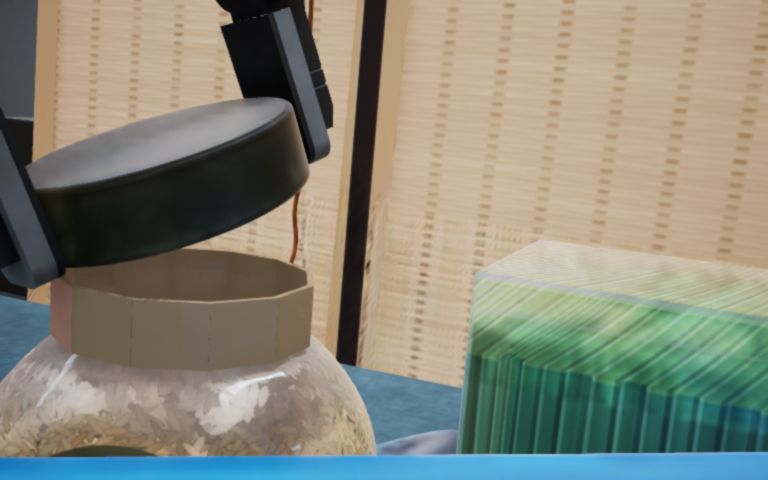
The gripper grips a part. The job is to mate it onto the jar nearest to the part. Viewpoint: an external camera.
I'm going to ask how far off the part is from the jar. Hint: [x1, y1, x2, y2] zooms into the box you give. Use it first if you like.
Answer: [0, 30, 450, 480]
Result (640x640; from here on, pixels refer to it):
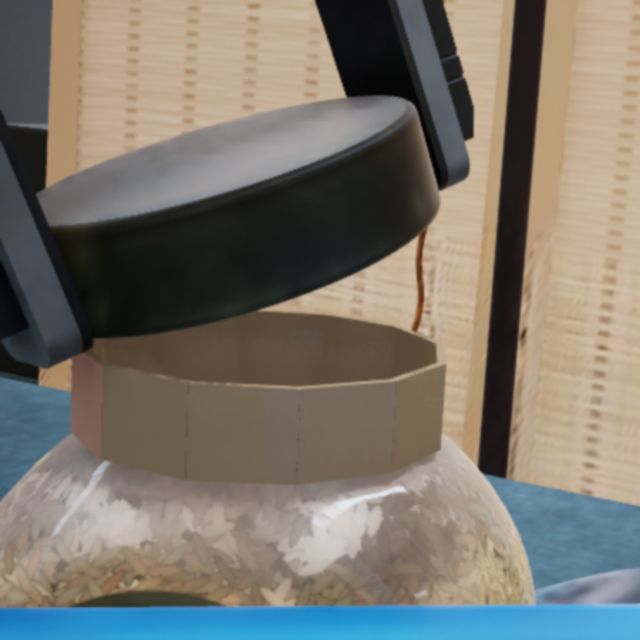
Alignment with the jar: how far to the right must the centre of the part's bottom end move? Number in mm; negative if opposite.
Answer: 3.5
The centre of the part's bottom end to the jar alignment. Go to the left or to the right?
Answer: Right
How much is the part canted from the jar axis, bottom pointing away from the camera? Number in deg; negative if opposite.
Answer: 6.9
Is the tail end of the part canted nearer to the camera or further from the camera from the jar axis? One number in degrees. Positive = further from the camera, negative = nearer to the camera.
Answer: -6.9
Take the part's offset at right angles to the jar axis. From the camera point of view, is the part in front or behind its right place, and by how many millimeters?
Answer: Behind, 7.0 mm
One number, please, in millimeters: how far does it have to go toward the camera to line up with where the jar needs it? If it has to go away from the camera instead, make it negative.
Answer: +7.0 mm
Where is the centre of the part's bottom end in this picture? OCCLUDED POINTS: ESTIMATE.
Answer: (249, 255)
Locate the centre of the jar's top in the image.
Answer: (267, 343)
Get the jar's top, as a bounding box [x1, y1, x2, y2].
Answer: [76, 309, 447, 387]
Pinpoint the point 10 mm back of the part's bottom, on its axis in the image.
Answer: (230, 198)
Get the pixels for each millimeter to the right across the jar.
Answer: 6.3
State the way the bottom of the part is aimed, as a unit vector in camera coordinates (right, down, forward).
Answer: [0.23, 0.91, 0.34]
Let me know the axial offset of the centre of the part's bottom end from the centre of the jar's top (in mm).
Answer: 13.2
